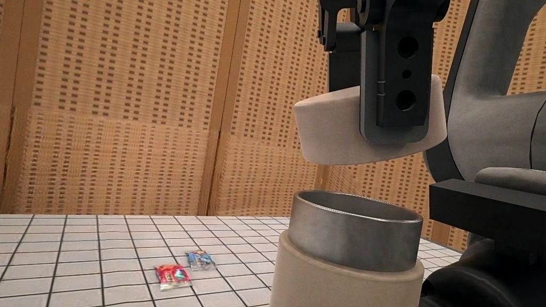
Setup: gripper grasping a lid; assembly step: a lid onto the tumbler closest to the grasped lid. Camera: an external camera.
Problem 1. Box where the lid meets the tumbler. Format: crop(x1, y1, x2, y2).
crop(250, 67, 490, 307)
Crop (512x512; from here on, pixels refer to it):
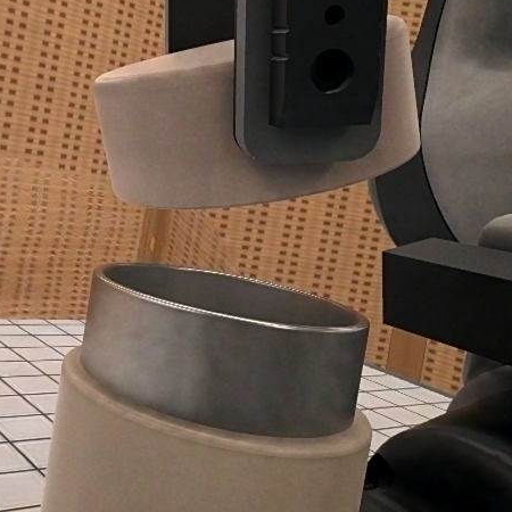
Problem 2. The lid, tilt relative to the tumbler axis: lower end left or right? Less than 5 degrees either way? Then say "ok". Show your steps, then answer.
Lower end at [256, 164]
10 mm back along its center line: [249, 119]
If it were straight, that would be at [264, 119]
The difference has a component of 14.3 px left
At about 4.79 px/mm, that's 14.3 / 4.79 = 3.0 mm
Its top leans asin(3.0 / 10) = 17° that way, so its lower end points right
So: Right
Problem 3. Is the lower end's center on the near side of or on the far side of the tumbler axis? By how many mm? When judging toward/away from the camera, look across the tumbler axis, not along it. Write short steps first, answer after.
Lower end at [256, 164], tumbler at [225, 290]
Gap along the axis ≈ 27.4 mm
Pushed straight on, it lands at [236, 287]
Its miss has a component of 4.8 px to the far side
Scale that way ≈ 0.68 px/mm
Offset = 4.8 / 0.68 = 7.1 mm
So: 7.1 mm to the far side
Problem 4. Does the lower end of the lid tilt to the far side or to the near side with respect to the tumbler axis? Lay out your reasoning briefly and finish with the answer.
If it were straight, the lid would be seen about 92° from end-on
It's seen about 77° from end-on
Its top leans 92 - 77 = 15° to the near side, so its lower end points to the far side
So: Far side
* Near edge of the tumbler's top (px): [220, 314]
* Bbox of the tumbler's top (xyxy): [93, 261, 370, 329]
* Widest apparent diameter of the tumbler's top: 282 px
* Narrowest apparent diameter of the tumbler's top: 42 px
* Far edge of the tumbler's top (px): [229, 273]
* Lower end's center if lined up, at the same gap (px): [246, 161]
